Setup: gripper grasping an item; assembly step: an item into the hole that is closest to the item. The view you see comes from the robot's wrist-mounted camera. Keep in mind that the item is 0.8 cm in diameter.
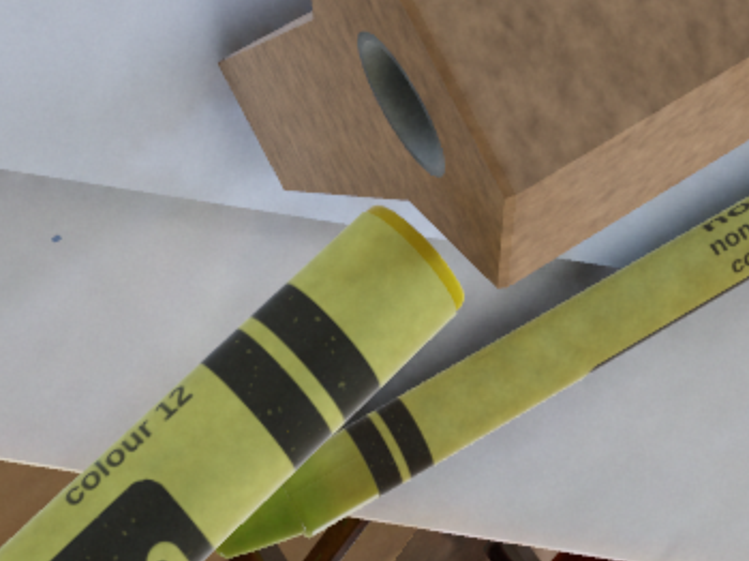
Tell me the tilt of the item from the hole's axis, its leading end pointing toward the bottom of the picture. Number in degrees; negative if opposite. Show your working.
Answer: Leading end at [420, 252]
20 mm back along its center line: [162, 497]
If it were straight, that would be at [117, 431]
The difference has a component of 79.2 px toward the bottom of the picture
At about 18.36 px/mm, that's 79.2 / 18.36 = 4.3 mm
Its rear end leans asin(4.3 / 20) = 12° that way, so its leading end points toward the top of the picture
So: -12

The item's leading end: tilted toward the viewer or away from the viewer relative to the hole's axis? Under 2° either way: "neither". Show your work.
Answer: If it were straight, the item would be seen about 78° from end-on
It's seen about 77° from end-on
Its rear end leans 78 - 77 = 1° toward the viewer, so its leading end points away from the viewer
So: neither

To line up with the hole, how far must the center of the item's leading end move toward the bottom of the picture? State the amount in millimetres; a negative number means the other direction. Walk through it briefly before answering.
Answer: Leading end at [420, 252], hole at [400, 104]
Gap along the axis ≈ 3.6 mm
Pushed straight in, it lands at [471, 221]
Its miss has a component of 137.4 px toward the bottom of the picture
Scale that way ≈ 16.79 px/mm
Offset = 137.4 / 16.79 = 8.2 mm
So: -8.2

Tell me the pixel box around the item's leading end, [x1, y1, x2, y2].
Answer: [373, 200, 468, 304]

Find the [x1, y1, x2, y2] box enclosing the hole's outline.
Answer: [362, 40, 439, 167]

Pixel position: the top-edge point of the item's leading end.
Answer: [374, 200]

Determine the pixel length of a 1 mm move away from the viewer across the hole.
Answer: 4.1

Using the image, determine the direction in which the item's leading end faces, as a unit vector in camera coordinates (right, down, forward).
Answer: [0.72, -0.61, 0.34]
